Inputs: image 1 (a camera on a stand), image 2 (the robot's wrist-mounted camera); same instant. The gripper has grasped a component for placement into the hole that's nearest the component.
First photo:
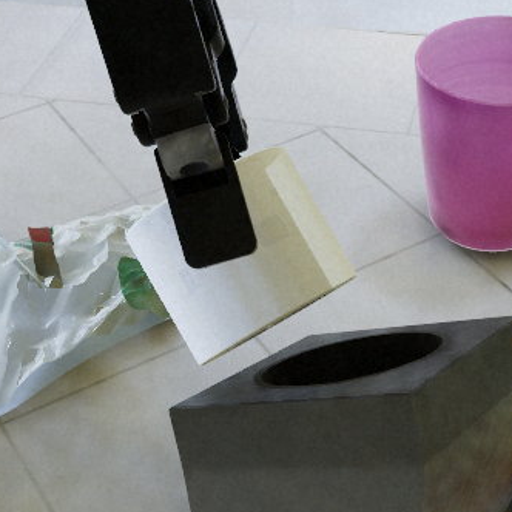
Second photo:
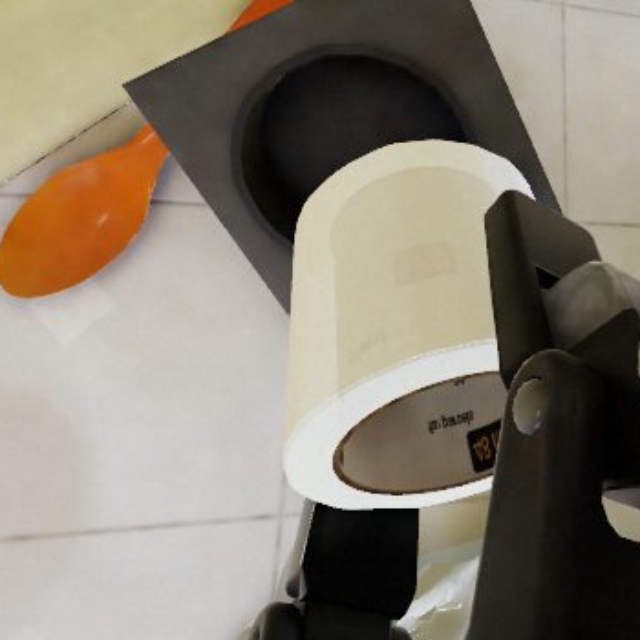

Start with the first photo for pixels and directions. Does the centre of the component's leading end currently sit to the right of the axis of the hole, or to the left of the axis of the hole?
Left
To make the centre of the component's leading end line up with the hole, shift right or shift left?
Right
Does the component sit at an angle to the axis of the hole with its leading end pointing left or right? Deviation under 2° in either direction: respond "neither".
Right
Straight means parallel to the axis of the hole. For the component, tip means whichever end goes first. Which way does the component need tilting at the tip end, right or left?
Left
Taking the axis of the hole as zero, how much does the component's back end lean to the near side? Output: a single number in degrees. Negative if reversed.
-10
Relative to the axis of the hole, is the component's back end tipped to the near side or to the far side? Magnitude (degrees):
Far side, 10°
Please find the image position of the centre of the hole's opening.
(351, 357)
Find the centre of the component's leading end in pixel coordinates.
(279, 321)
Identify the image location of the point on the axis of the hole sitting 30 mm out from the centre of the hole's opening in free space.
(332, 267)
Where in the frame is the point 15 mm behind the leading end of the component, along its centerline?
(255, 281)
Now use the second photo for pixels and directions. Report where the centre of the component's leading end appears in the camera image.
(420, 233)
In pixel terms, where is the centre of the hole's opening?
(357, 166)
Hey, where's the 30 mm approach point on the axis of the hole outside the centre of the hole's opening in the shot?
(335, 220)
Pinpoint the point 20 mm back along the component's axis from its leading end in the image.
(434, 302)
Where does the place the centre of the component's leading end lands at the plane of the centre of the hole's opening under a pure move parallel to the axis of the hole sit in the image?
(422, 203)
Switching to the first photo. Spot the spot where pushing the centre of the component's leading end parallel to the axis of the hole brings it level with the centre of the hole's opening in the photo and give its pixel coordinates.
(290, 370)
